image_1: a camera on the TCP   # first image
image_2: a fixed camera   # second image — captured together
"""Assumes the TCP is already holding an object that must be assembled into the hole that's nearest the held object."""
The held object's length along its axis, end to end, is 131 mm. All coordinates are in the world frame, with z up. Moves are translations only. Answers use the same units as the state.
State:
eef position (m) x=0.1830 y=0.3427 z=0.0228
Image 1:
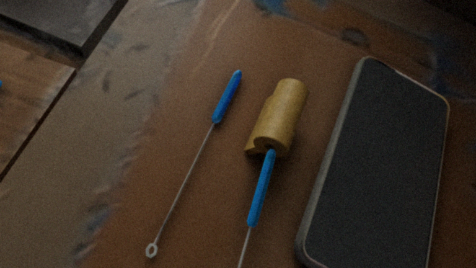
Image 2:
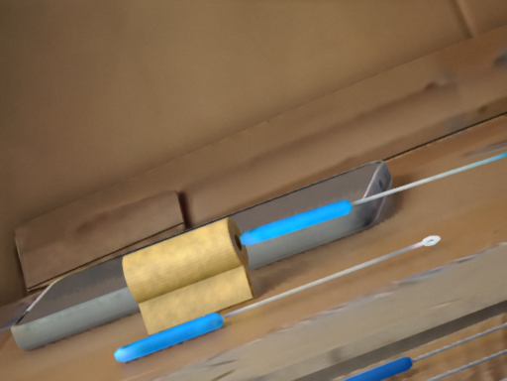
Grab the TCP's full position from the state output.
x=0.1830 y=0.3427 z=0.0228
